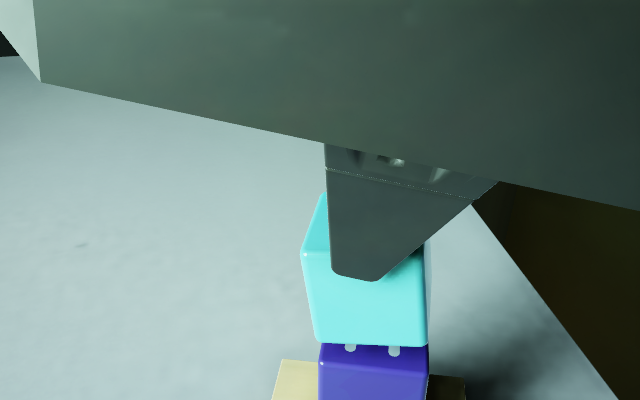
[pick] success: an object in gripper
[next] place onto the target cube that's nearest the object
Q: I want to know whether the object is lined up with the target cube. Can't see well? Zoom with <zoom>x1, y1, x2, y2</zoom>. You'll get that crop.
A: <zoom>280, 200, 480, 400</zoom>
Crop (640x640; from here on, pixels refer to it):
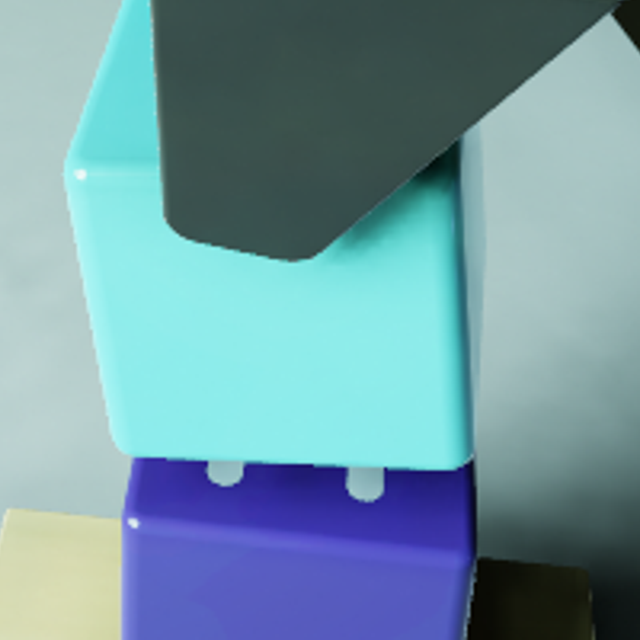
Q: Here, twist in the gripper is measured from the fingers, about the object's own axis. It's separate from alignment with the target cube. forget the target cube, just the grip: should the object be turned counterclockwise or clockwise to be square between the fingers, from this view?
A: counterclockwise
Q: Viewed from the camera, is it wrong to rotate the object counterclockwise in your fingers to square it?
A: No
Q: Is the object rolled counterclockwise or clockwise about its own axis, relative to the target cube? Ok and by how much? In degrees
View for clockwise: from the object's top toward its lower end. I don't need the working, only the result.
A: 3° clockwise
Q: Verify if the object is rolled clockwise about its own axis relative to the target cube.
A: Yes
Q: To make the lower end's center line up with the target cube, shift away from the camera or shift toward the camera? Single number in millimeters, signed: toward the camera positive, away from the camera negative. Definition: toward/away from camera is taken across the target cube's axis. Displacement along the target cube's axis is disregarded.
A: 0
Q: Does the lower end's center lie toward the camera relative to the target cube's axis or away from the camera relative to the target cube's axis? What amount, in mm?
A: 0 mm
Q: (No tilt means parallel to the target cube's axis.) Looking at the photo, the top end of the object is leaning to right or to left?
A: left
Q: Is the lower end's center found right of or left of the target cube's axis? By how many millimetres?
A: 0 mm
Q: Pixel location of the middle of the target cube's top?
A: (308, 415)
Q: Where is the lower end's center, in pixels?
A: (308, 346)
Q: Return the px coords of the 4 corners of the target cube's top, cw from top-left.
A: (162, 290), (475, 320), (480, 563), (117, 522)
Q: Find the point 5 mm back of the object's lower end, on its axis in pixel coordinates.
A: (303, 301)
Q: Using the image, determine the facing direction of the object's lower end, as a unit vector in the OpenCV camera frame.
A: [0.13, 0.85, 0.51]
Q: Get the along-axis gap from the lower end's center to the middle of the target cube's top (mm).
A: 7
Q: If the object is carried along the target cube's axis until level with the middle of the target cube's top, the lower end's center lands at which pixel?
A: (303, 411)
